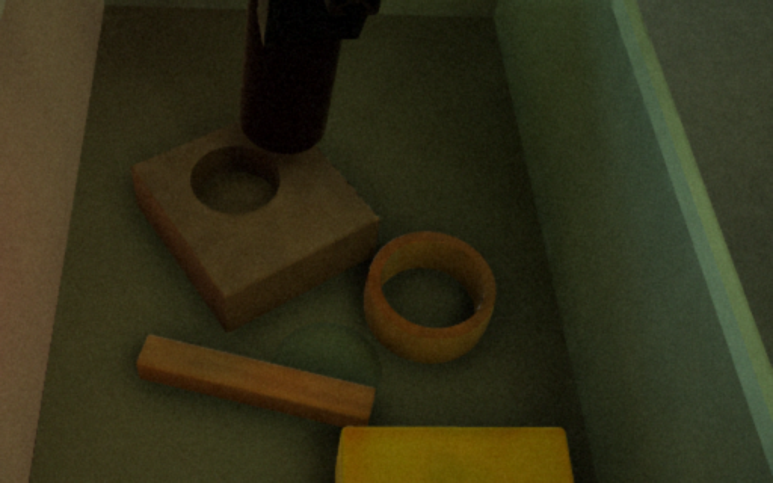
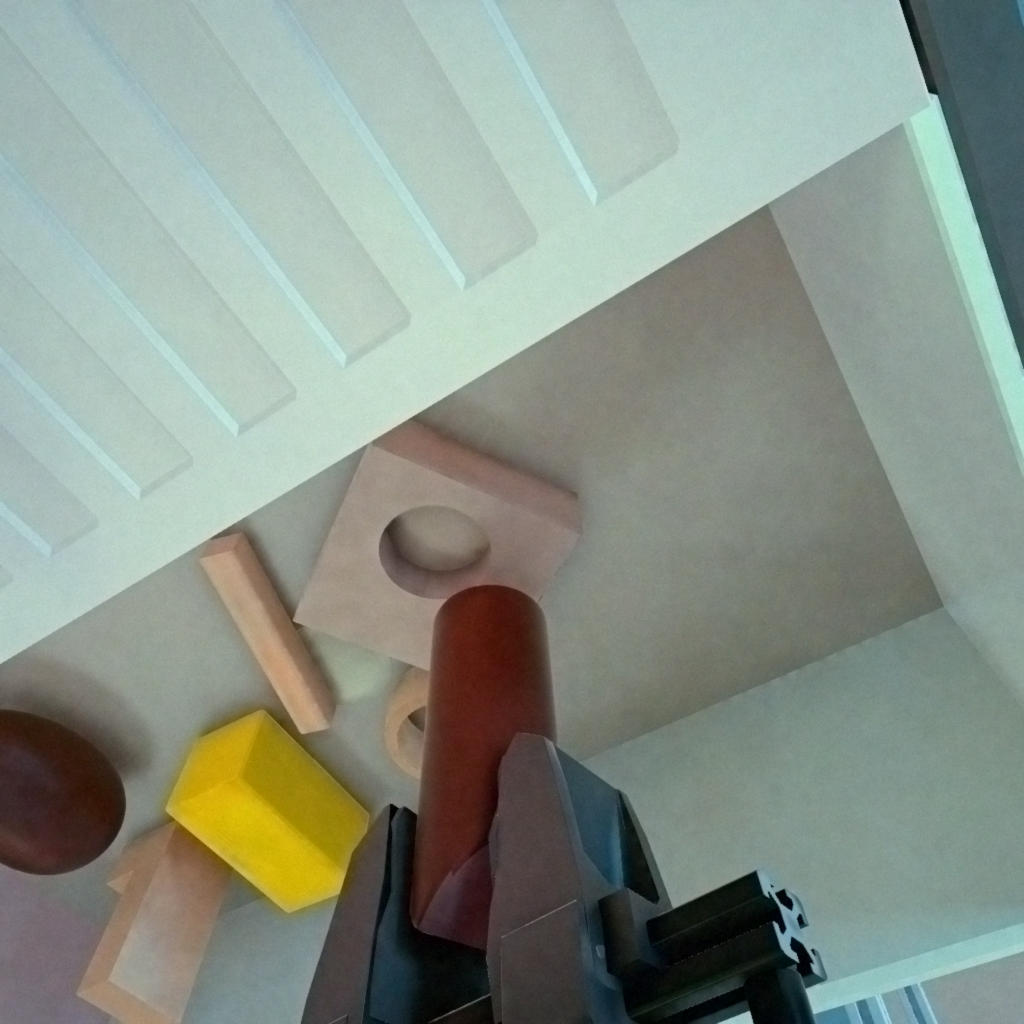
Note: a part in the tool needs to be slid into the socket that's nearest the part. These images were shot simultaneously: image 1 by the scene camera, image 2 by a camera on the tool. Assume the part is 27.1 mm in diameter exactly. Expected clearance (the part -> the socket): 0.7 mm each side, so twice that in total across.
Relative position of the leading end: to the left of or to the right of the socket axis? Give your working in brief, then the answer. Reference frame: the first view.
Leading end at [282, 122], socket at [235, 178]
Gap along the axis ≈ 18.7 mm
Pushed straight in, it lands at [281, 161]
Its miss has a component of 46.4 px right
Scale that way ≈ 3.11 px/mm
Offset = 46.4 / 3.11 = 14.9 mm
Answer: Right
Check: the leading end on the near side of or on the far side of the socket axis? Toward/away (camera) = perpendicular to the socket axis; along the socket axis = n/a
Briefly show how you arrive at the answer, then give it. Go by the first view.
The first view: leading end at [282, 122], socket at [235, 178]
The second view: leading end at [490, 627], socket at [435, 553]
Let g be the gap along the axis, d the offset away from the first view's camera, and s the offset to the right in the first view
s ≈ 14.9 mm
In the first view it looks 17.2 mm out along the axis: 0.64 g + 0.77 d - 0.03 s = 17.2
In the second view it looks 15.3 mm out along the axis: 0.56 g - 0.57 d + 0.61 s = 15.3
Solving: g = 18.6 mm, d = 7.4 mm
Answer: Far side
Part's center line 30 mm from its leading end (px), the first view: [292, 50]
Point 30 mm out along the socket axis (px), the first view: [232, 113]
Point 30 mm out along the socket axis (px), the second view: [423, 629]
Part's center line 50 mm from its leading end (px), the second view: [491, 811]
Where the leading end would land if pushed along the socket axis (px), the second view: [492, 581]
